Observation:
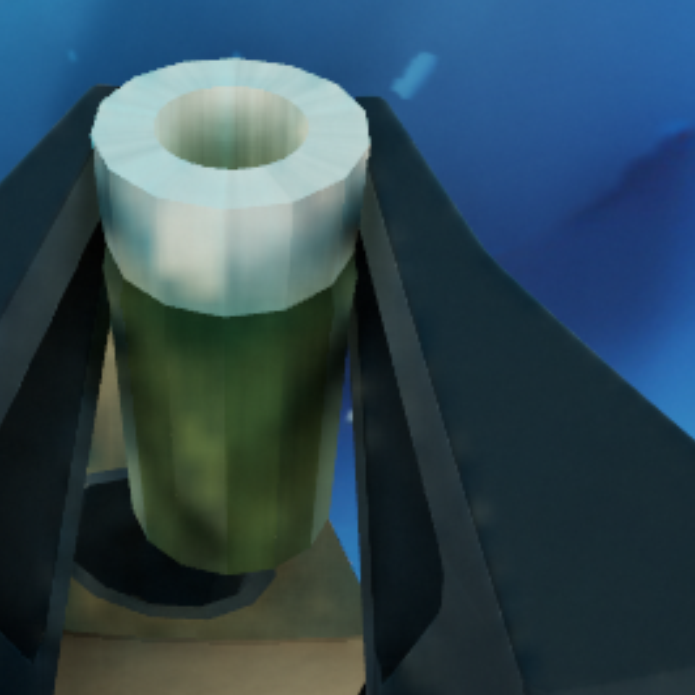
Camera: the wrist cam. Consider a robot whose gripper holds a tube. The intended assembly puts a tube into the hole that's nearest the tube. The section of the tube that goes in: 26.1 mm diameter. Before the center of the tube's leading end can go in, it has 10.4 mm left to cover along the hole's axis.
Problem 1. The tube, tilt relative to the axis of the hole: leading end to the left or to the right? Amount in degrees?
11° right
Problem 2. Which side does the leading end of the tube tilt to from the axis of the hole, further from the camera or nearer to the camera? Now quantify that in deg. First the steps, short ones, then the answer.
If it were straight, the tube would be seen about 51° from end-on
It's seen about 34° from end-on
Its tail end leans 51 - 34 = 17° nearer to the camera, so its leading end points further from the camera
Answer: 17° further
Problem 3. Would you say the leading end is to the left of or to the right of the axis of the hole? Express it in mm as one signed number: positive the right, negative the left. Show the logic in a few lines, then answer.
Leading end at (231, 498), hole at (160, 539)
Gap along the axis ≈ 10.4 mm
Pushed straight in, it lands at (213, 548)
Its miss has a component of 53.3 px to the right
Scale that way ≈ 7.4 px/mm
Offset = 53.3 / 7.4 = 7.2 mm
Answer: 7.2
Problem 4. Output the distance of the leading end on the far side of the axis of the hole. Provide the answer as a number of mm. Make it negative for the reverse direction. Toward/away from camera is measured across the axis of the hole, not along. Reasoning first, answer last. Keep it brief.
Leading end at (231, 498), hole at (160, 539)
Gap along the axis ≈ 10.4 mm
Pushed straight in, it lands at (213, 548)
Its miss has a component of 6.2 px further from the camera
Scale that way ≈ 4.39 px/mm
Offset = 6.2 / 4.39 = 1.4 mm
Answer: 1.4
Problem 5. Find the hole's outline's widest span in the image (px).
202
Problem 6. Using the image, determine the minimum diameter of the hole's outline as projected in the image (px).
120
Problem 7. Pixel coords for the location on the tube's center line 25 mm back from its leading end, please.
(230, 386)
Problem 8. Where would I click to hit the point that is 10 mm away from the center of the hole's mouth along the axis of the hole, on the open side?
(176, 490)
